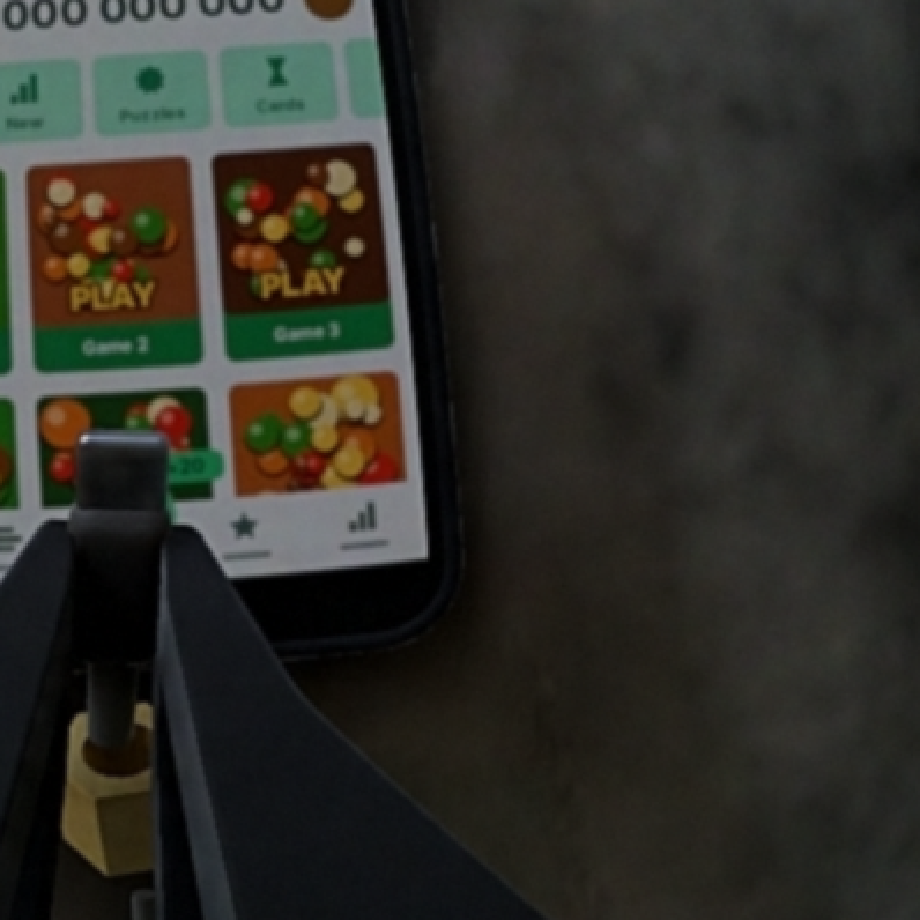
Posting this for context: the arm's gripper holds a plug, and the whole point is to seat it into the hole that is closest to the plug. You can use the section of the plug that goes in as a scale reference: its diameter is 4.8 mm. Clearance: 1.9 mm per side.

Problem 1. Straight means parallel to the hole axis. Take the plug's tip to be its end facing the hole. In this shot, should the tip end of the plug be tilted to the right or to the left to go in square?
It should be tilted to the right.

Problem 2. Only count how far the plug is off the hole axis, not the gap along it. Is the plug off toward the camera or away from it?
toward

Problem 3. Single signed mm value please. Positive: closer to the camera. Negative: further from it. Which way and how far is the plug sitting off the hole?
3

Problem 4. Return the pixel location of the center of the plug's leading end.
(110, 732)

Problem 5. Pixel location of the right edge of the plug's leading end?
(134, 731)

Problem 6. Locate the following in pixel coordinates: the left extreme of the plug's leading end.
(86, 732)

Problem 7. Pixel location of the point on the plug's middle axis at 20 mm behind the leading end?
(117, 586)

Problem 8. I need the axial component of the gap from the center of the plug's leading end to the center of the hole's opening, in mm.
6

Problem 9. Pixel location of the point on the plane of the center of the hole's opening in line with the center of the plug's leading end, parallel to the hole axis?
(115, 768)
